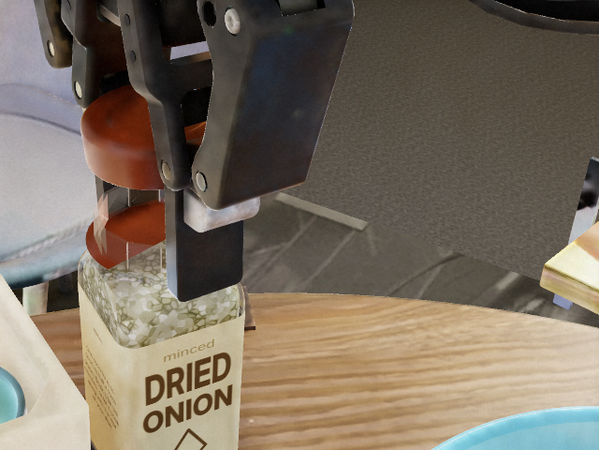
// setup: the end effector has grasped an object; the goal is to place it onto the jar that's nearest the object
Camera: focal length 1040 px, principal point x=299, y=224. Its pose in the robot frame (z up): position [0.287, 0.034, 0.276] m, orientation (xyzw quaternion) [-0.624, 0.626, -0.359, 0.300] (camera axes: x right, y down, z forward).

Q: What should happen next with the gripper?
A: Swing the object's rear end 6 degrees right, pivoting on its lower end. Shift the object 1 mm left and 2 mm towards the camera. Then guide it straight on.
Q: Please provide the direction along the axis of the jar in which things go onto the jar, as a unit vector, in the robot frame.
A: [0.00, 0.00, -1.00]
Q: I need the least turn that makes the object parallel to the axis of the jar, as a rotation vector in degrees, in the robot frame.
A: [6, 0, 0]
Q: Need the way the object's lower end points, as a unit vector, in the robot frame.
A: [-0.01, -0.11, -0.99]
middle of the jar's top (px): x=159, y=210
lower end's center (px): x=164, y=149
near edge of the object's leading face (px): x=164, y=191
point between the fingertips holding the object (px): x=168, y=253
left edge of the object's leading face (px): x=85, y=156
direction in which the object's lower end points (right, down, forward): [0.04, 0.83, 0.56]
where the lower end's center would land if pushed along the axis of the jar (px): x=164, y=207
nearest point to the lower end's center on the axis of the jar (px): x=159, y=152
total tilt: 6 degrees
